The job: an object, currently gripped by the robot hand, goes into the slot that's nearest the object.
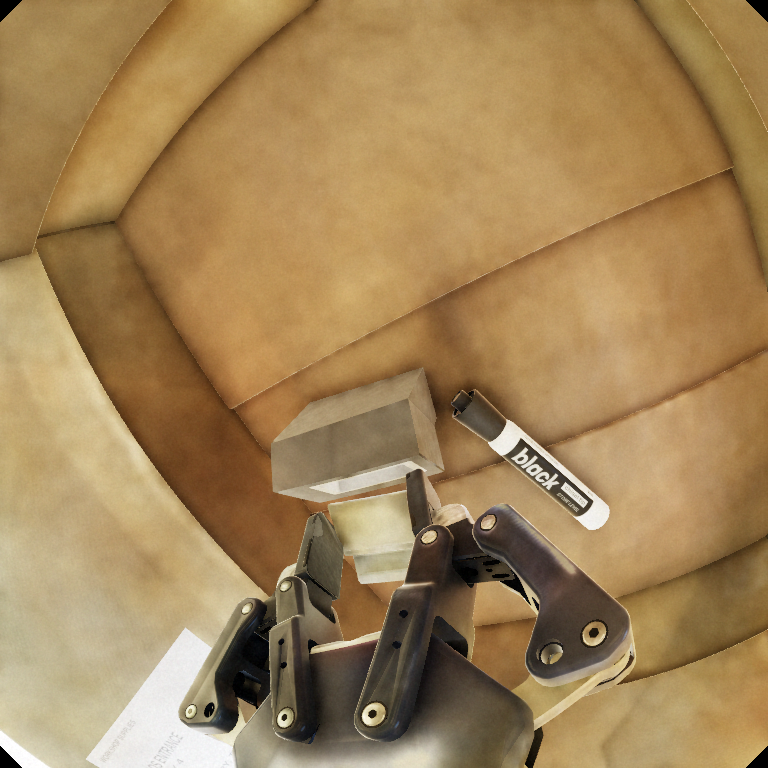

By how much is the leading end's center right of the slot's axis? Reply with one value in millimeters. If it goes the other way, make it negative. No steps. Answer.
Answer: 3

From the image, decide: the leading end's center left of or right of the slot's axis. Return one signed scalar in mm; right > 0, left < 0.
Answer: 3

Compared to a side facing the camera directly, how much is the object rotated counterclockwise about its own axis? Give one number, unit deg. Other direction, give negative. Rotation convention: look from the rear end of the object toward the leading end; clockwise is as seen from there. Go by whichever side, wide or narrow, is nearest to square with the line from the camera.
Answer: 21

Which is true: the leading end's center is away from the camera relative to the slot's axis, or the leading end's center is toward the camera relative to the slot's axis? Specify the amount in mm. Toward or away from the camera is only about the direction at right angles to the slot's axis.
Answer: toward, 6 mm

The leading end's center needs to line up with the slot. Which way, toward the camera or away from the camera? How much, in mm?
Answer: away, 6 mm

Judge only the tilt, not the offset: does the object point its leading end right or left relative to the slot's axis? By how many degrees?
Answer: left, 2°

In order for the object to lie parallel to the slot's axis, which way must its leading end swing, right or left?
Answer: right

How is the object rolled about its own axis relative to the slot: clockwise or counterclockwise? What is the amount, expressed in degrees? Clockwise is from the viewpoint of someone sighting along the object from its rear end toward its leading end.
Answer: clockwise, 2°

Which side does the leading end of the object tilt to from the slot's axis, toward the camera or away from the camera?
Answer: toward

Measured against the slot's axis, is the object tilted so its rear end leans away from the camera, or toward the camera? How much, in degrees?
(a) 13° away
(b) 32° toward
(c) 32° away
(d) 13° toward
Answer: a
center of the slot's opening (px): [368, 480]
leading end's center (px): [377, 495]
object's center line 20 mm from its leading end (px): [385, 537]
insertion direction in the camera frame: [-0.16, -0.86, 0.48]
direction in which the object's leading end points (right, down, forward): [-0.20, -0.94, 0.27]
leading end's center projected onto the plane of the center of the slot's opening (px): [374, 475]
